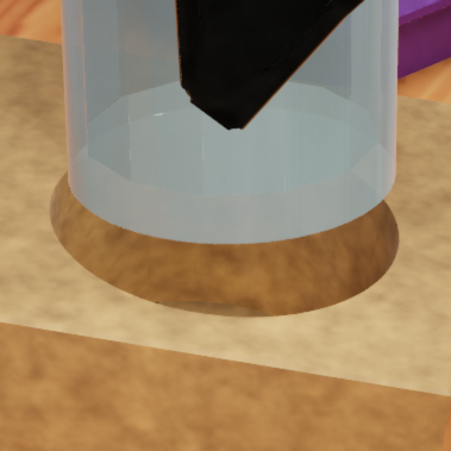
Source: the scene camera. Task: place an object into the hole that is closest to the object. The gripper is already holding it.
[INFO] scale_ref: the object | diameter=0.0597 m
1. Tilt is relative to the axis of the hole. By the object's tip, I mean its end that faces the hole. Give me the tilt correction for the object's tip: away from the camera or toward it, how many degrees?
Away from the camera, 5.1°

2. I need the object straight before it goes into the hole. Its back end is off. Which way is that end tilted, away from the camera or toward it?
Away from the camera.

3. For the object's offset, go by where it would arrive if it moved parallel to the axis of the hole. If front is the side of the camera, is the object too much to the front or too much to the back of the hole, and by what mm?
Too much to the back, 8 mm.

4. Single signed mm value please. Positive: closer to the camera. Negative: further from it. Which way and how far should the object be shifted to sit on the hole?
8

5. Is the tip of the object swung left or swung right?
It's swung right.

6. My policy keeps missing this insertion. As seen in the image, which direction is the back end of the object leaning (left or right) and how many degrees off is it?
Left, 6.6 degrees
